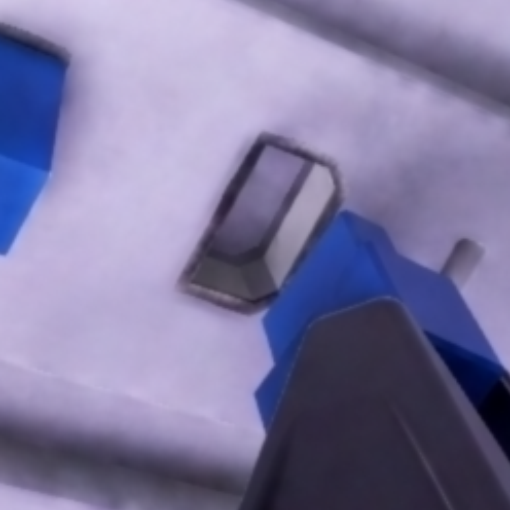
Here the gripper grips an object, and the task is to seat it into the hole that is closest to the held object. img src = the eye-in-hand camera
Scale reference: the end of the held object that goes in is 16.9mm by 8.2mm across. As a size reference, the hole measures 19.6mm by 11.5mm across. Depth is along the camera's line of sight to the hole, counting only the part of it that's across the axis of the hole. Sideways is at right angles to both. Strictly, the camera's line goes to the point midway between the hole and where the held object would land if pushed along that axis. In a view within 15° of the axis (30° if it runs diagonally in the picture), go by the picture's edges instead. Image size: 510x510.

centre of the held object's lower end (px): [328, 279]
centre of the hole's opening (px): [268, 228]
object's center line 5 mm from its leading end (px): [339, 305]
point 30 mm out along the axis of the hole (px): [343, 380]
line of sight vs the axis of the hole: 32.9°
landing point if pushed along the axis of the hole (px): [302, 230]
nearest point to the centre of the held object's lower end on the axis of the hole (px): [292, 277]
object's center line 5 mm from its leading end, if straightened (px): [341, 303]
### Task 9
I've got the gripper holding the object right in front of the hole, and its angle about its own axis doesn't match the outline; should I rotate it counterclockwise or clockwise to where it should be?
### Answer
Rotate it 5.2° counterclockwise.
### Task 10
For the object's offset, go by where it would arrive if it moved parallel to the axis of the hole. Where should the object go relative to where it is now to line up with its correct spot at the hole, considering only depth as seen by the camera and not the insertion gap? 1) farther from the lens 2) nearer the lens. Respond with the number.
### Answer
2
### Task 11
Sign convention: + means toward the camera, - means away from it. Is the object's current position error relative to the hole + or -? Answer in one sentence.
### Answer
The error is -.
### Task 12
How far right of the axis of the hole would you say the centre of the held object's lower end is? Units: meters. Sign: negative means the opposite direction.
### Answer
0.0035
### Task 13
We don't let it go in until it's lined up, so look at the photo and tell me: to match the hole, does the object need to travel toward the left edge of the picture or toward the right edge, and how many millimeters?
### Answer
Toward the left edge, 3.5 mm
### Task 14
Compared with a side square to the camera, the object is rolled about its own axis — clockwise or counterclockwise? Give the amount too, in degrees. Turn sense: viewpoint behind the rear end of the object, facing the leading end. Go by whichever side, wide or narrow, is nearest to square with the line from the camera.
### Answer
35.1° counterclockwise
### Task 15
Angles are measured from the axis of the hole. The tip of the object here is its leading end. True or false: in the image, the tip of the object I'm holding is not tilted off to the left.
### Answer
True
